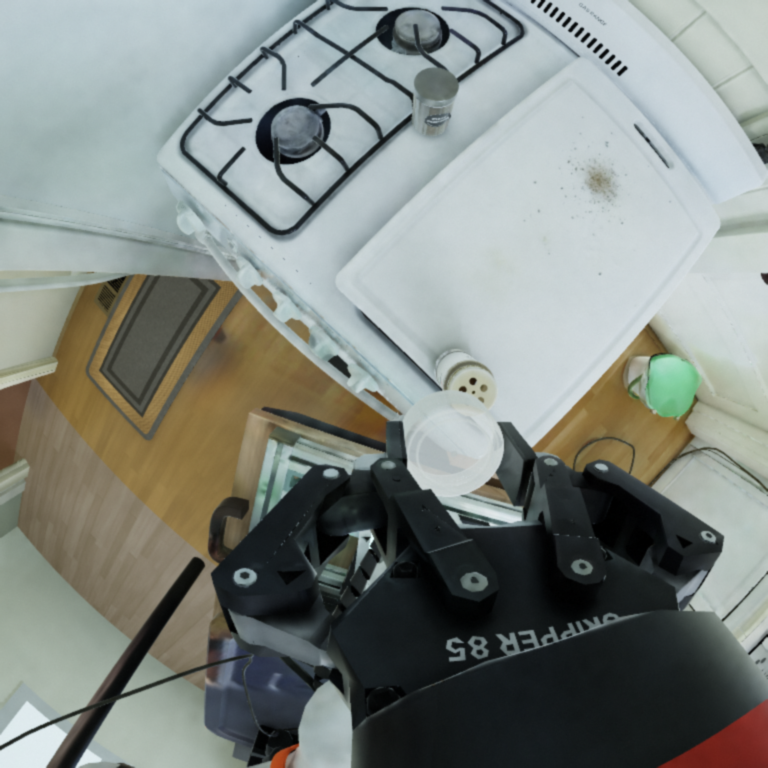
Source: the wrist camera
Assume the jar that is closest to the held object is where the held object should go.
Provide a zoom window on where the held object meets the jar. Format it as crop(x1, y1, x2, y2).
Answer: crop(270, 300, 490, 520)
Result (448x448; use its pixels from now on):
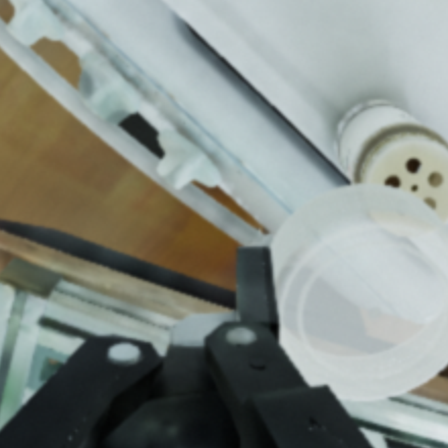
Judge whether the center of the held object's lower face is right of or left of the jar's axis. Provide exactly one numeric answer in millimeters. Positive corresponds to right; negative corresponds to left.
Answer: -37
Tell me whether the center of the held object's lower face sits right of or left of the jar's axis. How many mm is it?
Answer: Left, 37 mm
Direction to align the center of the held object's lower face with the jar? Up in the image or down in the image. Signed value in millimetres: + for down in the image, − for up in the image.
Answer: 9
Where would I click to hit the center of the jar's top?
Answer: x=414, y=188
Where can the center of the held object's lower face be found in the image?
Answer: x=360, y=276
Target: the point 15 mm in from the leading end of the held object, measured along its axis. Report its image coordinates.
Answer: x=372, y=307
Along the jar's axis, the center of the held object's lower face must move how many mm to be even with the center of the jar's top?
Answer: Can't tell exactly from this far: about 117 to 148 mm. A closer look would help.
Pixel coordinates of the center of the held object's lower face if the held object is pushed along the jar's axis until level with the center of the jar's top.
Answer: x=320, y=164
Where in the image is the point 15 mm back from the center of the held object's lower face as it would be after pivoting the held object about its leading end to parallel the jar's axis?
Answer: x=369, y=301
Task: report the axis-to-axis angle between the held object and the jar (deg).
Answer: 6°
